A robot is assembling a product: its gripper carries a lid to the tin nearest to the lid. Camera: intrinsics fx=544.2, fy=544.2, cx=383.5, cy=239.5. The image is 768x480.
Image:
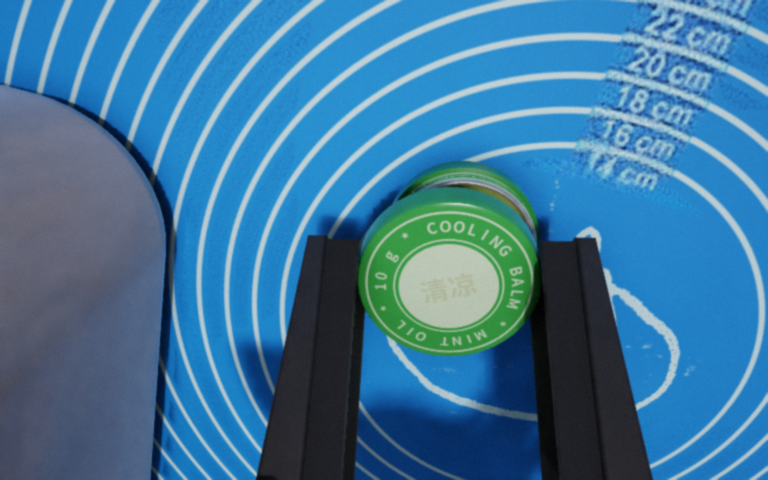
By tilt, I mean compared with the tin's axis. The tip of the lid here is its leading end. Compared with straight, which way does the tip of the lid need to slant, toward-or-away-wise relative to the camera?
Away from the camera

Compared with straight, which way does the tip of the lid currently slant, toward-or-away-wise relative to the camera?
Toward the camera

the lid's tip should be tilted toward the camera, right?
no

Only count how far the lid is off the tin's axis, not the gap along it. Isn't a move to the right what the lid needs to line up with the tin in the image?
Yes
